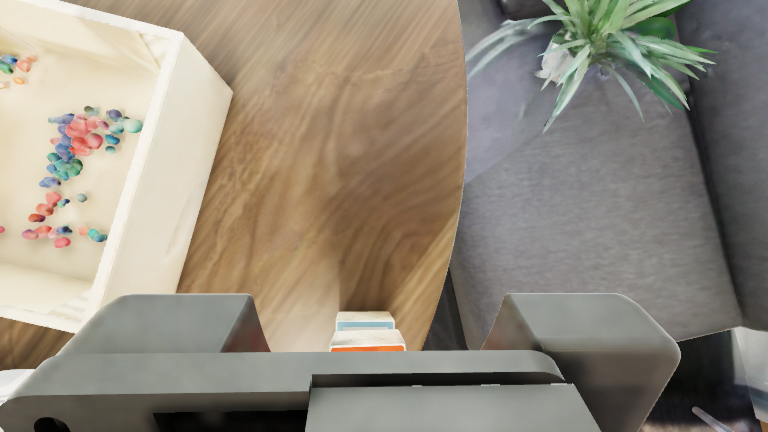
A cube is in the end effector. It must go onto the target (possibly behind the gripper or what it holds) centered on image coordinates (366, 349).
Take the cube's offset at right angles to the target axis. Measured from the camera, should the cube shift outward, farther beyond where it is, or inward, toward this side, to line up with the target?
Inward
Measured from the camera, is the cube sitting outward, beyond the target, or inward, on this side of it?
Outward
